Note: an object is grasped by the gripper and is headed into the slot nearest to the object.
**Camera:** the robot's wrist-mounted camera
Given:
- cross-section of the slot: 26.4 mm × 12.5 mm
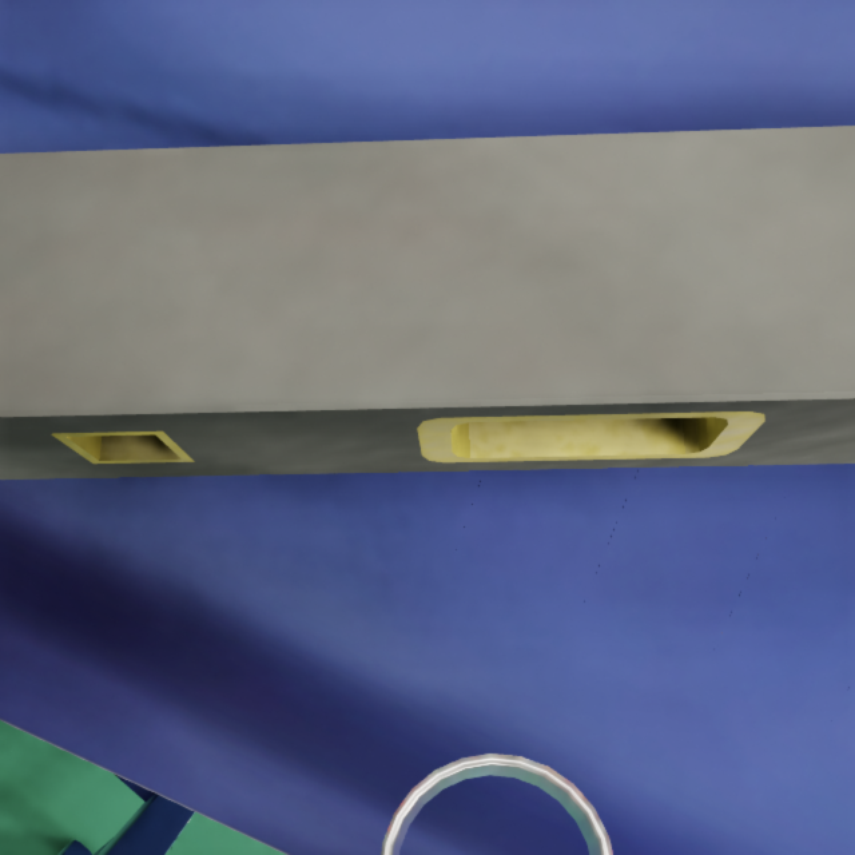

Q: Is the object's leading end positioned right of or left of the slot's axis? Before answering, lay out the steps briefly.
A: Leading end at (490, 758), slot at (584, 439)
Gap along the axis ≈ 29.9 mm
Pushed straight in, it lands at (481, 432)
Its miss has a component of 102.3 px left
Scale that way ≈ 10.23 px/mm
Offset = 102.3 / 10.23 = 10.0 mm
So: left
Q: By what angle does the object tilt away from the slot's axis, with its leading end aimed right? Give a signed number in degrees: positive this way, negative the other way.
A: -2
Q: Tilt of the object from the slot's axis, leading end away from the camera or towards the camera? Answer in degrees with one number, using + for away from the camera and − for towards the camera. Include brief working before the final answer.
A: If it were straight, the object would be seen about 92° from end-on
It's seen about 83° from end-on
Its rear end leans 92 - 83 = 9° towards the camera, so its leading end points away from the camera
So: 9
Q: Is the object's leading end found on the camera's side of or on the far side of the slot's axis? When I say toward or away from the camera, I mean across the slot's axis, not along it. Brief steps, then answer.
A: Leading end at (490, 758), slot at (584, 439)
Gap along the axis ≈ 29.9 mm
Pushed straight in, it lands at (481, 432)
Its miss has a component of 11.0 px towards the camera
Scale that way ≈ 2.95 px/mm
Offset = 11.0 / 2.95 = 3.7 mm
So: camera's side
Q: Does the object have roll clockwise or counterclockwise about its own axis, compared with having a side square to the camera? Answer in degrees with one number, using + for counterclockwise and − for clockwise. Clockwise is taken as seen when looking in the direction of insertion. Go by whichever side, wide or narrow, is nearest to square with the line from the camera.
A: -2
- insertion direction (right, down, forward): [-0.01, -0.95, 0.30]
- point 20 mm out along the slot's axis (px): (596, 644)
